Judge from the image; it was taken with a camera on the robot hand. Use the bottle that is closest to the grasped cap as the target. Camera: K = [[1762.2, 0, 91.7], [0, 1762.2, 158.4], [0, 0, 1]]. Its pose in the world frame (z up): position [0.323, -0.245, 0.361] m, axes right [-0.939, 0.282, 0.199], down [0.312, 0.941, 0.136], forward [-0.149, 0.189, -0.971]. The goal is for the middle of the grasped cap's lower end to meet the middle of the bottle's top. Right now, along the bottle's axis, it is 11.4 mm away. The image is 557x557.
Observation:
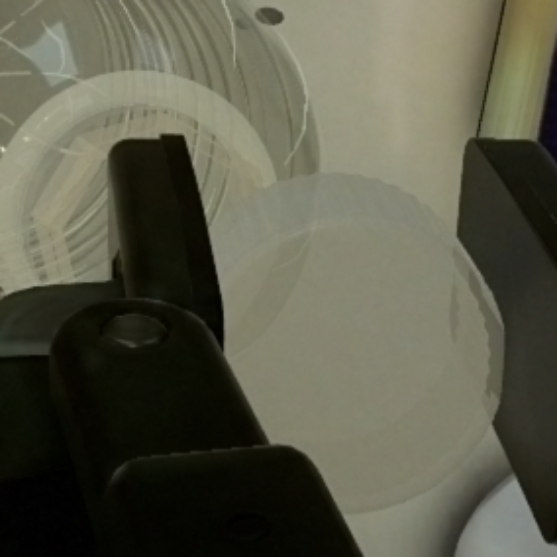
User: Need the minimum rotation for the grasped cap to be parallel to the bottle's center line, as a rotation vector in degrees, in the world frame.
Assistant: [4, -12, 0]
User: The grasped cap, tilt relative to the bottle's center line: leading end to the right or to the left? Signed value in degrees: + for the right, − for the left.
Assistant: 10
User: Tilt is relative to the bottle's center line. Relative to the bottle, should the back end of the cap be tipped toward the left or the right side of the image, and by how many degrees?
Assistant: Toward the right side, 10 degrees
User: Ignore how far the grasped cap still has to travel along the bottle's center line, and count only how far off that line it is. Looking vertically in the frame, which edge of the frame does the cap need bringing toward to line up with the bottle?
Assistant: The top edge
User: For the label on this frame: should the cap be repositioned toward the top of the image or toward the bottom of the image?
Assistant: Top
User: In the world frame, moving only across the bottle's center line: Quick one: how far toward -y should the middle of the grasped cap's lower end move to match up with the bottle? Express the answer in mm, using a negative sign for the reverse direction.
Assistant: 9.2
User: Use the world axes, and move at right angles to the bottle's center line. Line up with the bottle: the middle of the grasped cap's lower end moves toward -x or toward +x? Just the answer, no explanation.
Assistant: +x
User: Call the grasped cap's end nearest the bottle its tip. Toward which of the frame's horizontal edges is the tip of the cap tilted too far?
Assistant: Toward the top edge
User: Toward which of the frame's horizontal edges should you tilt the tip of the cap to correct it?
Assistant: Toward the bottom edge
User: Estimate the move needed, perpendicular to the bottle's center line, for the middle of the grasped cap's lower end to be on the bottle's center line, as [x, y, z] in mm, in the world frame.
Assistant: [10.7, -9.2, 0.0]
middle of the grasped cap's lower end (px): [325, 318]
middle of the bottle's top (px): [164, 241]
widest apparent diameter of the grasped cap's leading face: 307 px
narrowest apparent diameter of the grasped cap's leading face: 284 px
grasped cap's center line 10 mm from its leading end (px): [341, 357]
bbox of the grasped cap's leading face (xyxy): [172, 170, 476, 458]
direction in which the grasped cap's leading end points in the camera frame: [-0.02, -0.26, 0.96]
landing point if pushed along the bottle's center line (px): [288, 293]
